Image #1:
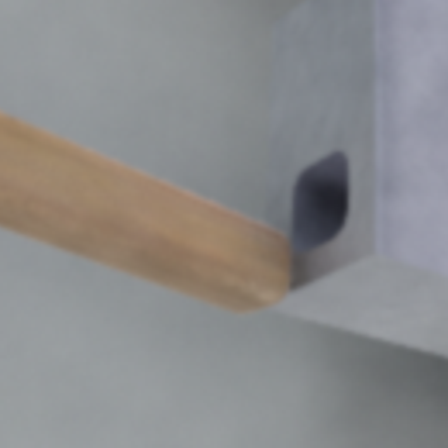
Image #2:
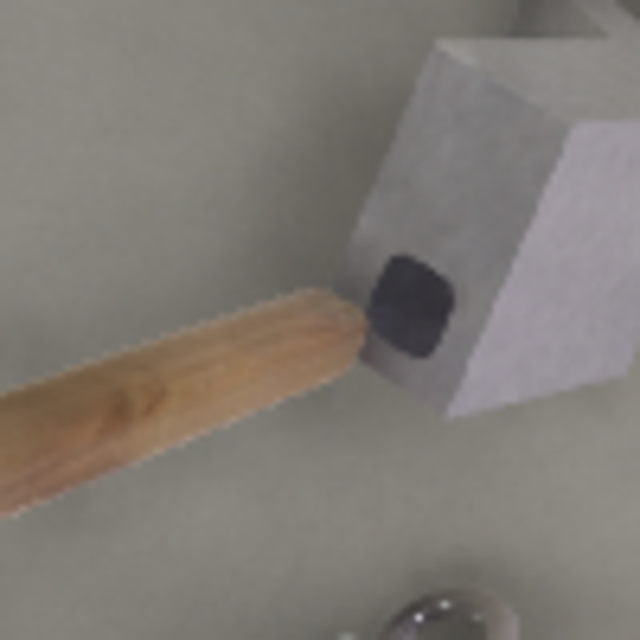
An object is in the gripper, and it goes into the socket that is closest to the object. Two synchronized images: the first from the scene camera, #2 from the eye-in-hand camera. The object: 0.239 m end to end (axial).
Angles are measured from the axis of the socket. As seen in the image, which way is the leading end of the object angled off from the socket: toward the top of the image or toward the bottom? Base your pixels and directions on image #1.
bottom

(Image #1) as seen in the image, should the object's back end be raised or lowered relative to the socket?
it should be lowered.

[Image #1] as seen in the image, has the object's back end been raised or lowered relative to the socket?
it's been raised.

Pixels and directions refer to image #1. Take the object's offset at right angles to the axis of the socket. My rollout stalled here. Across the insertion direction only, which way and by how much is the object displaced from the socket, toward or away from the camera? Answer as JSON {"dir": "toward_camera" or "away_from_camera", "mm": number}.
{"dir": "away_from_camera", "mm": 2.8}

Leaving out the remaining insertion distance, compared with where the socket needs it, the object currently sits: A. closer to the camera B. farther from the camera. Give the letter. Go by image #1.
B

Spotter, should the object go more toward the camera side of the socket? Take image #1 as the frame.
Yes

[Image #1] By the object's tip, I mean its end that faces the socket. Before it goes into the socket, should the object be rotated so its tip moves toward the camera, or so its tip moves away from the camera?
It should be rotated so its tip moves toward the camera.

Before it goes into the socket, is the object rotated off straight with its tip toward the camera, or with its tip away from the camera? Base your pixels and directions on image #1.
It's rotated with its tip away from the camera.

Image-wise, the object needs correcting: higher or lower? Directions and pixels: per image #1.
Higher

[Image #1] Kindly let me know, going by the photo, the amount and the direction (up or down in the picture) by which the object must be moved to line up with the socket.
Up, 7.8 mm

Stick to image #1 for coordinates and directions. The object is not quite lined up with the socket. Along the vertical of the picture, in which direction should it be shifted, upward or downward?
Upward
